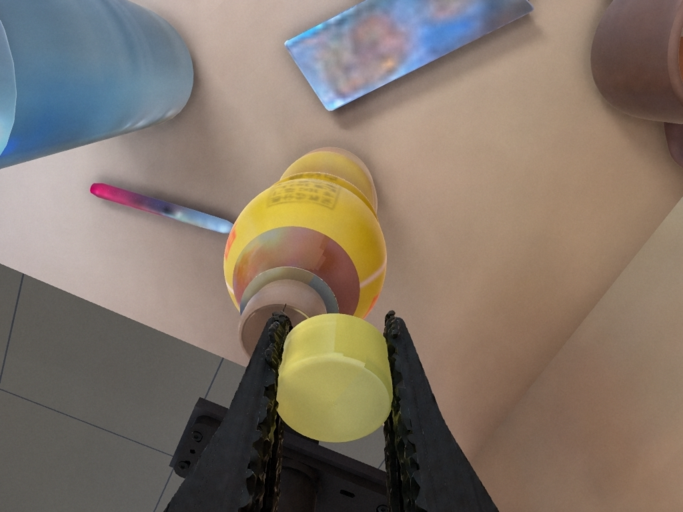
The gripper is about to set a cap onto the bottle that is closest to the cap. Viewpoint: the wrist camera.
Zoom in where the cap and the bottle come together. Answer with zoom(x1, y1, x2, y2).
zoom(230, 190, 520, 480)
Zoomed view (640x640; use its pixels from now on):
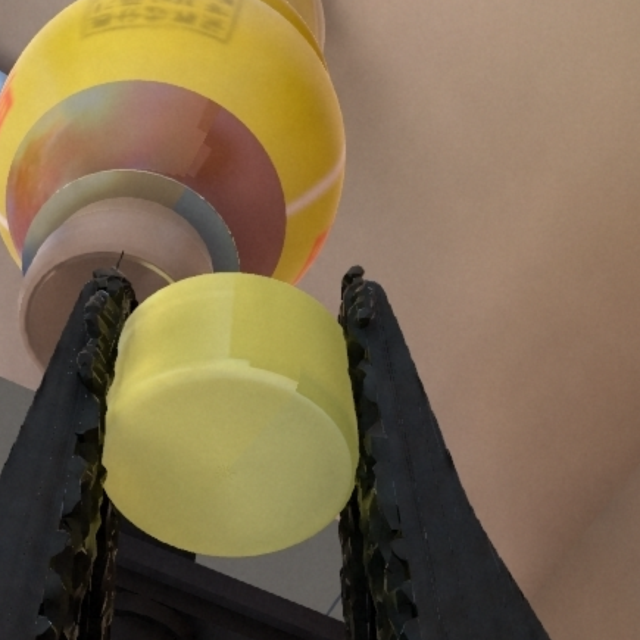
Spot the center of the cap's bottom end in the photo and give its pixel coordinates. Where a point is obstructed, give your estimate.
(233, 369)
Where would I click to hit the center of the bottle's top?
(111, 329)
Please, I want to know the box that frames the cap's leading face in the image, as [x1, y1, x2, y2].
[113, 270, 354, 458]
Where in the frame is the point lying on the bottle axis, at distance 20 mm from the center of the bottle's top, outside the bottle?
(79, 423)
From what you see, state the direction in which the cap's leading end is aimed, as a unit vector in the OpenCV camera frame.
[0.04, -0.46, 0.89]
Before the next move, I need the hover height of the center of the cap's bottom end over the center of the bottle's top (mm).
7.1 mm
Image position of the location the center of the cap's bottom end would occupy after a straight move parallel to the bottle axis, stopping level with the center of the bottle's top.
(236, 339)
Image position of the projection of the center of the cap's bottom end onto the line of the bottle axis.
(100, 360)
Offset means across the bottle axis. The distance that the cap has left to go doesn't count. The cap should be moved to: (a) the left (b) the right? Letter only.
a
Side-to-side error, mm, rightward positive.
16.7 mm
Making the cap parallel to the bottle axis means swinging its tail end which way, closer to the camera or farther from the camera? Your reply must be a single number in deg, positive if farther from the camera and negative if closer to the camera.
-6
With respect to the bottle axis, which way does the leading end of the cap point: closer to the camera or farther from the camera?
Closer
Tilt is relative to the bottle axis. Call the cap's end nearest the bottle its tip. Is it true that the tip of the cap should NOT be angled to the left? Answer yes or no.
yes
